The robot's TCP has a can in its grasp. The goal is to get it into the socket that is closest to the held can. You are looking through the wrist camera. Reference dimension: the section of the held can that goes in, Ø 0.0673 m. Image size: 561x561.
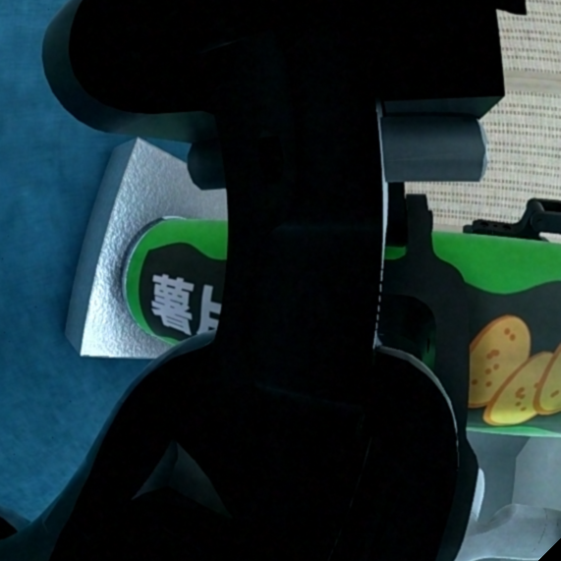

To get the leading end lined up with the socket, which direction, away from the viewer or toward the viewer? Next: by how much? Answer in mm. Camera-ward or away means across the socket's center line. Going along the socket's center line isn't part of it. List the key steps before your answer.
Leading end at (173, 279), socket at (171, 274)
Gap along the axis ≈ 11.0 mm
Pushed straight in, it lands at (162, 275)
Its miss has a component of 7.8 px toward the viewer
Scale that way ≈ 1.37 px/mm
Offset = 7.8 / 1.37 = 5.7 mm
Final answer: 5.7 mm away
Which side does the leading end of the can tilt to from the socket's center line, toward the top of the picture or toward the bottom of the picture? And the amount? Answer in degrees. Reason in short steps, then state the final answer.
Leading end at (173, 279)
50 mm back along its center line: (247, 295)
If it were straight, that would be at (239, 300)
The difference has a component of 6.9 px toward the top of the picture
At about 2.26 px/mm, that's 6.9 / 2.26 = 3.1 mm
Its tail end leans asin(3.1 / 50) = 4° that way, so its leading end points toward the bottom of the picture
Final answer: 4° down
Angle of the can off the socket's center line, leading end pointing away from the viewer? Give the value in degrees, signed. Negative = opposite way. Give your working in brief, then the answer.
If it were straight, the can would be seen about 37° from end-on
It's seen about 42° from end-on
Its tail end leans 42 - 37 = 5° away from the viewer, so its leading end points toward the viewer
Final answer: -5
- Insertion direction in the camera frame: [-0.75, -0.12, 0.65]
